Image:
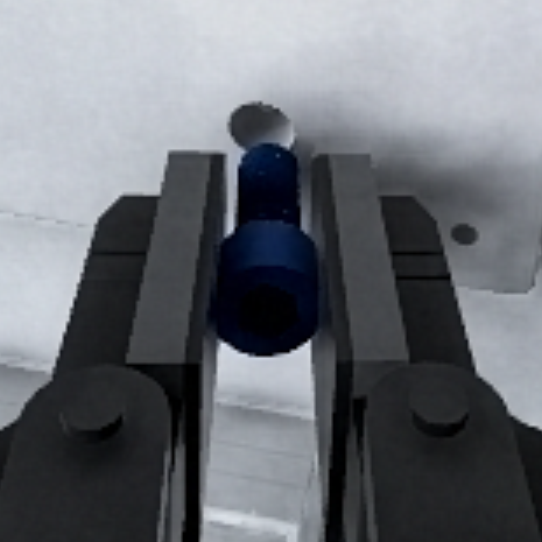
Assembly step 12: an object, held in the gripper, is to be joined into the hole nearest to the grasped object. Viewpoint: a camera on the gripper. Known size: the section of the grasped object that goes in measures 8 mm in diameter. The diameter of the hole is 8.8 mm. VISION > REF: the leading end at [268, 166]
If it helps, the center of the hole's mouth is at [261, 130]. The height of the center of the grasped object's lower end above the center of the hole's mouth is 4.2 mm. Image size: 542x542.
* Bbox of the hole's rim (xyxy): [229, 104, 293, 156]
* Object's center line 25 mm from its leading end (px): [267, 292]
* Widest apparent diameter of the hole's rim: 66 px
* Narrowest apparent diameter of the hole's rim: 50 px
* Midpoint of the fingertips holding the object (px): [267, 252]
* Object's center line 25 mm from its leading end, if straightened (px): [216, 313]

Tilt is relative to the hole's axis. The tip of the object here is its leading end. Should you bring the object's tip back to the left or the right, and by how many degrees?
The right, 10°

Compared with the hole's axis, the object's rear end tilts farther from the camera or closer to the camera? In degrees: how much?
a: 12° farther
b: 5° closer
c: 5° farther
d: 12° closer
d

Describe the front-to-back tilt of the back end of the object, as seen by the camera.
Leaning toward the camera

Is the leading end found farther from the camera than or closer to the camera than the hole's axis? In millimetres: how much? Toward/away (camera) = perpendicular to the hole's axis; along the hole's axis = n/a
Farther, 1.8 mm

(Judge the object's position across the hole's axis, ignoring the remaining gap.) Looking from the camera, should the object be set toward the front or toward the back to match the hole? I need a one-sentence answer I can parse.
It should be set toward the front.
